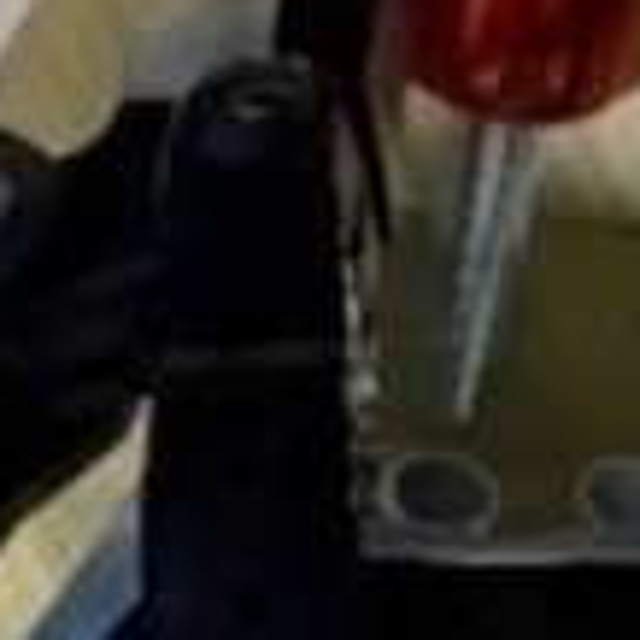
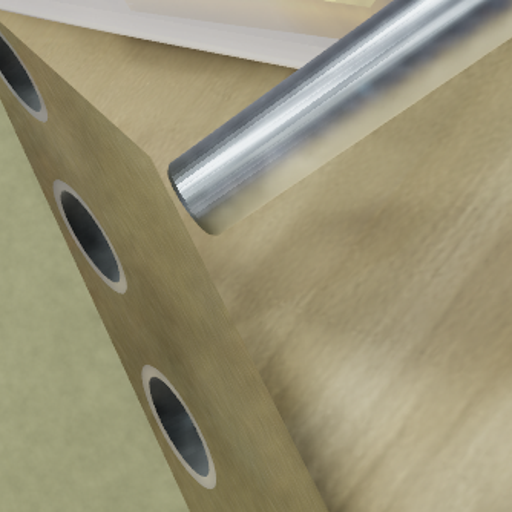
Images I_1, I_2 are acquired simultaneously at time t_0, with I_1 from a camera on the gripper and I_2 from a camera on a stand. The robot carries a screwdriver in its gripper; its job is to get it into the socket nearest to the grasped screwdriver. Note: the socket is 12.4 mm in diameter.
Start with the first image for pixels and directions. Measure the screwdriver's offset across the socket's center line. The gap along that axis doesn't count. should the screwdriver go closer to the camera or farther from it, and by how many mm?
closer to the camera, 6.5 mm
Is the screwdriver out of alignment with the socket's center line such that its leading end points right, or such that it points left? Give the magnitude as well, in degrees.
1° right
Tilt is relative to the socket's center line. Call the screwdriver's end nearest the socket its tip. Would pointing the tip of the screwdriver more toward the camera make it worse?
No
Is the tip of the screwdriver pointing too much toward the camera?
No
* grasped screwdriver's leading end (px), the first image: [447, 392]
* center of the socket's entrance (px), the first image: [440, 493]
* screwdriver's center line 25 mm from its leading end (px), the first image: [476, 240]
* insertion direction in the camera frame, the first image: [-0.13, 0.73, 0.67]
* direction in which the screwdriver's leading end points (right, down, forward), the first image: [-0.11, 0.68, 0.72]
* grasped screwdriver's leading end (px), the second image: [190, 202]
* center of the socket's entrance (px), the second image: [90, 236]
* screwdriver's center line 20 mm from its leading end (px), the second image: [343, 94]
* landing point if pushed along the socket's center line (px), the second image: [112, 250]
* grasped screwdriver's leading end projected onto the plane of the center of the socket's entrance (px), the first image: [434, 455]
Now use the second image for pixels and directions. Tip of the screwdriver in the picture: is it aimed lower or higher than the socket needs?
lower
